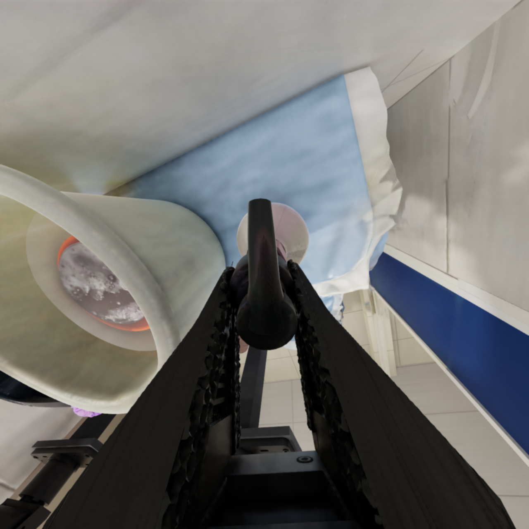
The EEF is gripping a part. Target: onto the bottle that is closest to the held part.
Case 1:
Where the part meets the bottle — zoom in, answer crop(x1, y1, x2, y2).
crop(150, 230, 330, 410)
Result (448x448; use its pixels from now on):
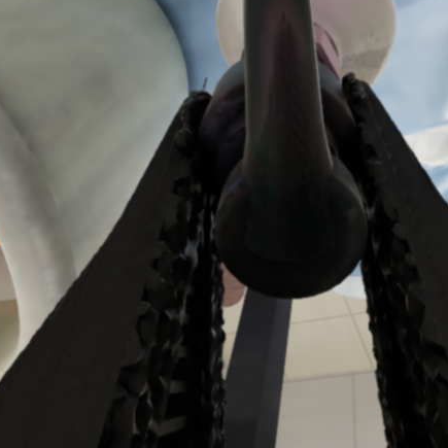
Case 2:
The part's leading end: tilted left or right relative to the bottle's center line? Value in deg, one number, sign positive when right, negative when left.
-5
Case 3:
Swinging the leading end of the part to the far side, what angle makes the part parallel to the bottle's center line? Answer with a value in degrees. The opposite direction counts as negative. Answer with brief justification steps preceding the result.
Leading end at (279, 118)
30 mm back along its center line: (278, 194)
If it were straight, that would be at (255, 207)
The difference has a component of 17.5 px to the near side
At about 5.3 px/mm, that's 17.5 / 5.3 = 3.3 mm
Its back end leans asin(3.3 / 30) = 6° that way, so its leading end points to the far side
Final answer: -6
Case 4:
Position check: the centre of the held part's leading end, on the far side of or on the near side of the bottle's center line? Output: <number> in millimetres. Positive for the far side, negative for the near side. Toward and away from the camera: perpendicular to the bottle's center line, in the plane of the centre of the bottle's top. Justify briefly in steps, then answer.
Leading end at (279, 118), bottle at (285, 82)
Gap along the axis ≈ 11.1 mm
Pushed straight on, it lands at (285, 97)
Its miss has a component of 13.9 px to the far side
Scale that way ≈ 3.81 px/mm
Offset = 13.9 / 3.81 = 3.6 mm
Final answer: 3.6
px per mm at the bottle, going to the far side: 3.9
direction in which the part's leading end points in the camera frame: [-0.01, -0.31, 0.95]
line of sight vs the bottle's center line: 23°
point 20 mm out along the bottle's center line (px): (274, 121)
